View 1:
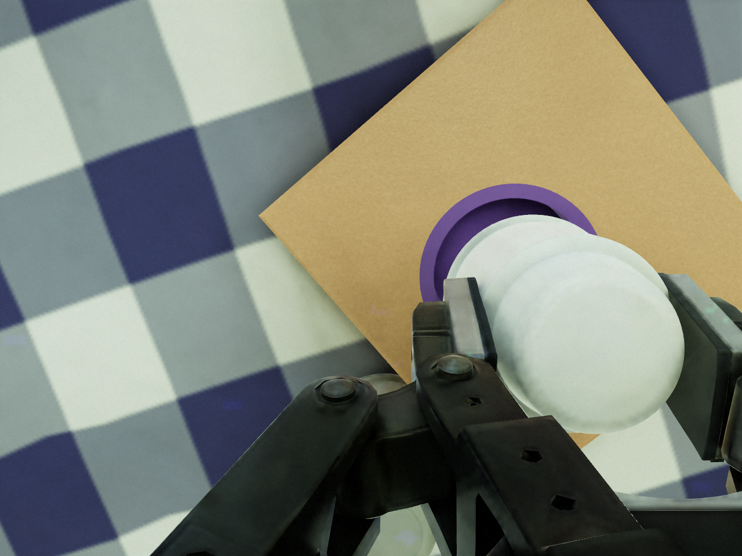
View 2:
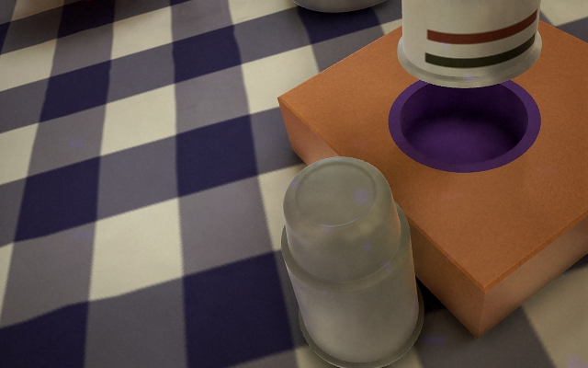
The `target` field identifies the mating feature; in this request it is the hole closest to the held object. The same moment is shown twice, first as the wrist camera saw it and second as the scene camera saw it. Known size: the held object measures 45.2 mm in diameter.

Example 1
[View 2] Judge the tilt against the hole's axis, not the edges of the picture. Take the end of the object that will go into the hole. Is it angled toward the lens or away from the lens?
Toward the lens
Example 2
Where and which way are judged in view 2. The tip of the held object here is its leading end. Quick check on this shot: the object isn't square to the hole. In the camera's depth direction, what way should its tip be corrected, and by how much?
Away from the camera, 6°
